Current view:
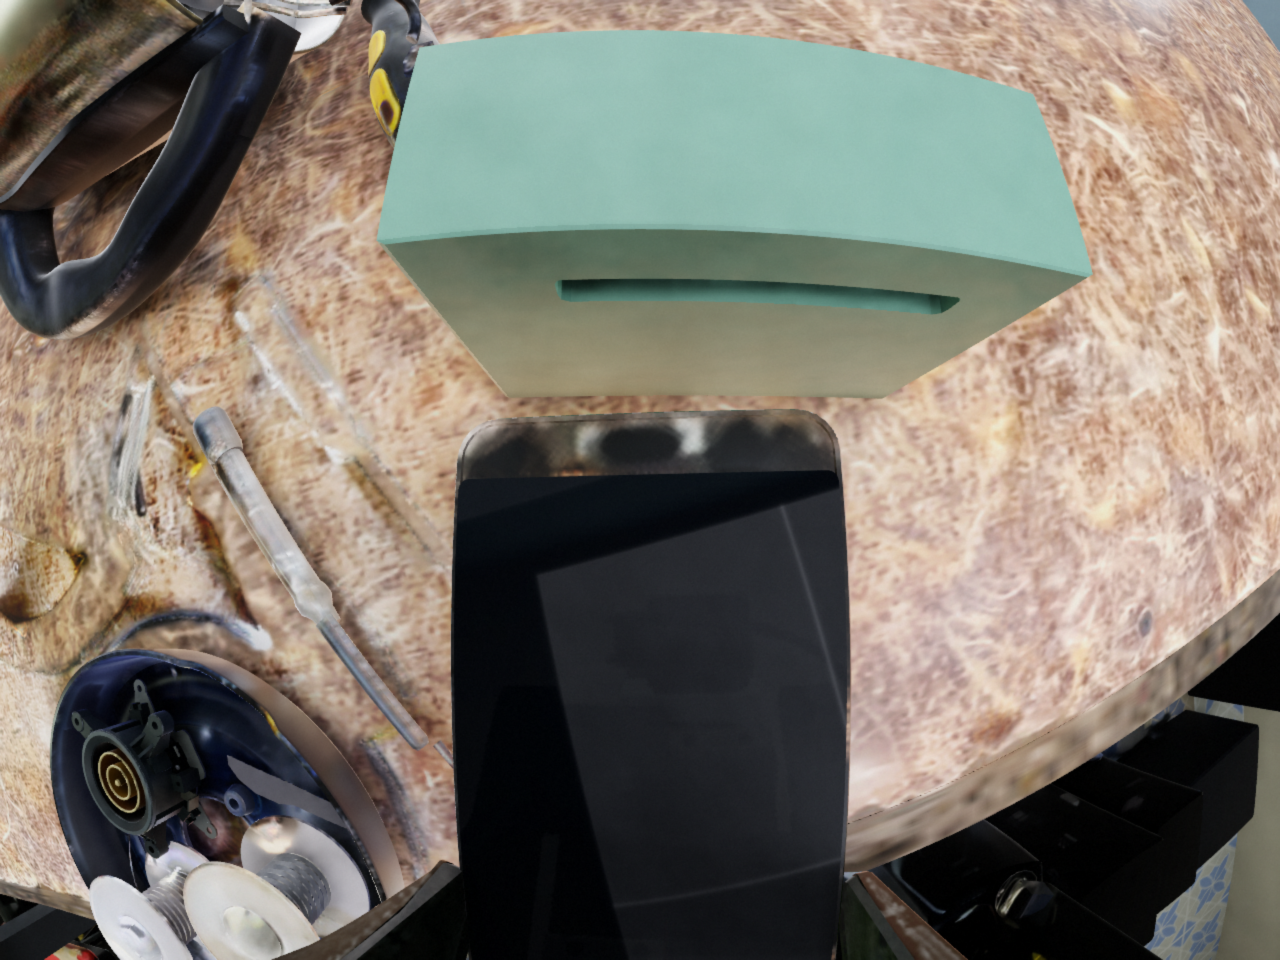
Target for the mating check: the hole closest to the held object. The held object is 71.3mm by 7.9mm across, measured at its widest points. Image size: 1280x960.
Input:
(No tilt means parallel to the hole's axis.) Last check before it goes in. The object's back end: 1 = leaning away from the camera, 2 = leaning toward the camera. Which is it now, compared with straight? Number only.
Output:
2
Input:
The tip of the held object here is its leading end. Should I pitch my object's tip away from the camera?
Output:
No.
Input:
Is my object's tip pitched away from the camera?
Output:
Yes.
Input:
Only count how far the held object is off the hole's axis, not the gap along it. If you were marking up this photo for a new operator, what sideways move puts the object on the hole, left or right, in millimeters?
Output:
Right, 23 mm
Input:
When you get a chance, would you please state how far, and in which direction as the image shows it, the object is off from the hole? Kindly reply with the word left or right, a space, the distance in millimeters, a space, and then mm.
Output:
left 23 mm
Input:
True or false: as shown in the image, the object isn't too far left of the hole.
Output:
False
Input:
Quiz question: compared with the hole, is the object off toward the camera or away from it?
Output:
Away from it
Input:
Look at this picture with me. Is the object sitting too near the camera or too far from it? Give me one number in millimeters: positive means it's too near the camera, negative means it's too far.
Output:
-13 mm
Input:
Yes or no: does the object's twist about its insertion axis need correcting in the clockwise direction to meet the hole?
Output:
Yes
